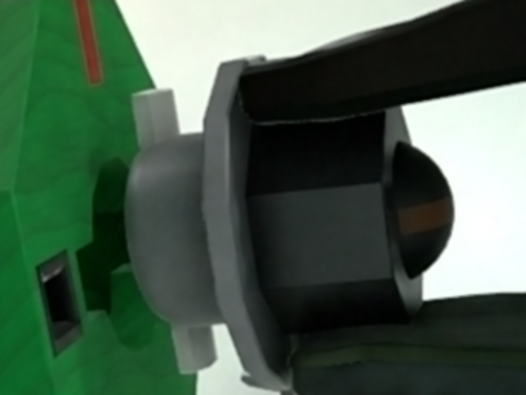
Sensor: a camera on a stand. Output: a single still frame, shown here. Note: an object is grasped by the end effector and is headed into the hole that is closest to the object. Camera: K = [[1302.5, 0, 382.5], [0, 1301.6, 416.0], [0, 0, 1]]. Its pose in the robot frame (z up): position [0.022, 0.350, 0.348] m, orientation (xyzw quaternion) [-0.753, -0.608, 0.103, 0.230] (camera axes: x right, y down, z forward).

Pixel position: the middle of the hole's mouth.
(126, 255)
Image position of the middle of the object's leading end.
(156, 234)
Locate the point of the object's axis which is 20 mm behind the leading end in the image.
(310, 219)
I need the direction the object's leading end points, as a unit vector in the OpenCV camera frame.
[-0.98, 0.06, 0.19]
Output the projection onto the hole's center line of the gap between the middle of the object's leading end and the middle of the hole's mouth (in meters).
0.0058
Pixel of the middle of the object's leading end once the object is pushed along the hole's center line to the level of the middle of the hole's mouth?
(112, 239)
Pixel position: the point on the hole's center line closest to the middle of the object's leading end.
(169, 251)
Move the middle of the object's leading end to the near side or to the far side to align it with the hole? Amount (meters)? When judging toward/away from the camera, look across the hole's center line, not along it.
0.0047 m to the far side
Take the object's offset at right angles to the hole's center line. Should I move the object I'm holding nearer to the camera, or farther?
I should move it farther.
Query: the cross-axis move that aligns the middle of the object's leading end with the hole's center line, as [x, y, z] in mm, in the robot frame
[-0.7, 1.6, -4.9]
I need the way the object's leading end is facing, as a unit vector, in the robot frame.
[-0.26, -0.91, -0.32]
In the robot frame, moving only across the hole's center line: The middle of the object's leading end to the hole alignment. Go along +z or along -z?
-z
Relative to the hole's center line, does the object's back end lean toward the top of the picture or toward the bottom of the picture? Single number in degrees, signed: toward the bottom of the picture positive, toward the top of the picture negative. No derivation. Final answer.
0
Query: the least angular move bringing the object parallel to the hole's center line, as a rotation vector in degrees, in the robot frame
[-3, 0, 2]
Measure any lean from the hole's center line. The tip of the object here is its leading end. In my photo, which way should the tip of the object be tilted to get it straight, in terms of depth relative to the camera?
Toward the camera
